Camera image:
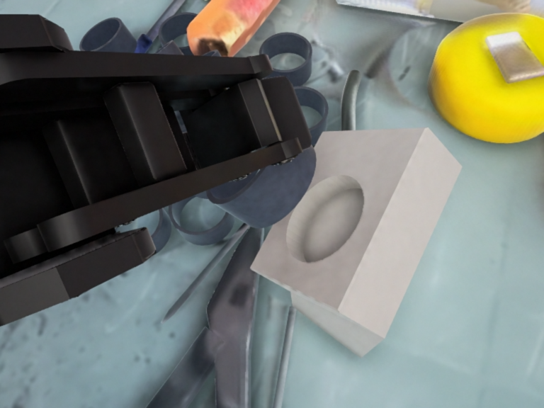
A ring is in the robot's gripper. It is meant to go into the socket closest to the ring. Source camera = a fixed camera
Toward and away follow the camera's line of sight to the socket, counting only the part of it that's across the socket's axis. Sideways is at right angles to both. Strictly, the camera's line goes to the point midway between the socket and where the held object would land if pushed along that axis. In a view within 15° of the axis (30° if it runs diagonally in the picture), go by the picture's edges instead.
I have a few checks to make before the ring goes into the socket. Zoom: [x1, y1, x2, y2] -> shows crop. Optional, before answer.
[180, 90, 420, 330]
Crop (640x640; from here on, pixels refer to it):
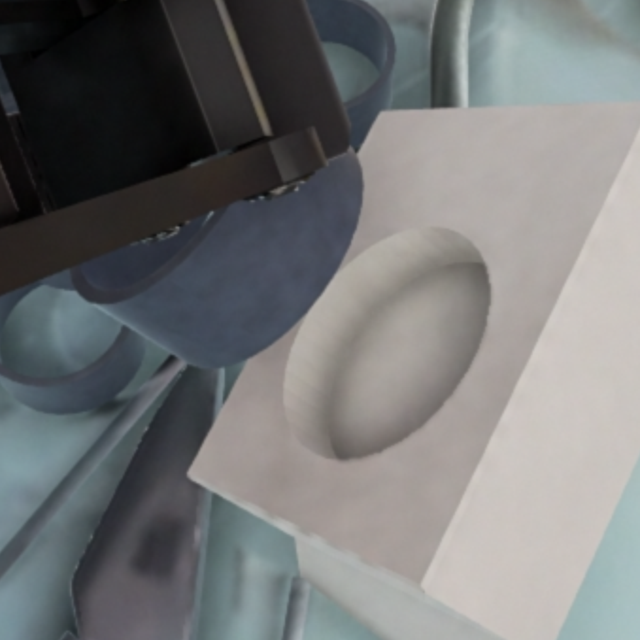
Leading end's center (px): [258, 247]
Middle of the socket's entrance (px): [379, 339]
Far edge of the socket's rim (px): [320, 294]
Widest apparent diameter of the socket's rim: 265 px
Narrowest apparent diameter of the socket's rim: 164 px
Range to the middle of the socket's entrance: 13.9 cm
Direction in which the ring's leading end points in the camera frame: [0.69, 0.47, 0.54]
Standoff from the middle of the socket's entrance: 23.5 mm
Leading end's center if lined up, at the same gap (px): [245, 239]
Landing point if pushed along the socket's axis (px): [393, 347]

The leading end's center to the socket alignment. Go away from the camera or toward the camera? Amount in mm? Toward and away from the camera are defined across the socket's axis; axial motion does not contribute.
3.1 mm away

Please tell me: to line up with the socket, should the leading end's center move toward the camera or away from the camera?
Away

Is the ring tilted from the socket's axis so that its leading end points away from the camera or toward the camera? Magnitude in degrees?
1° away
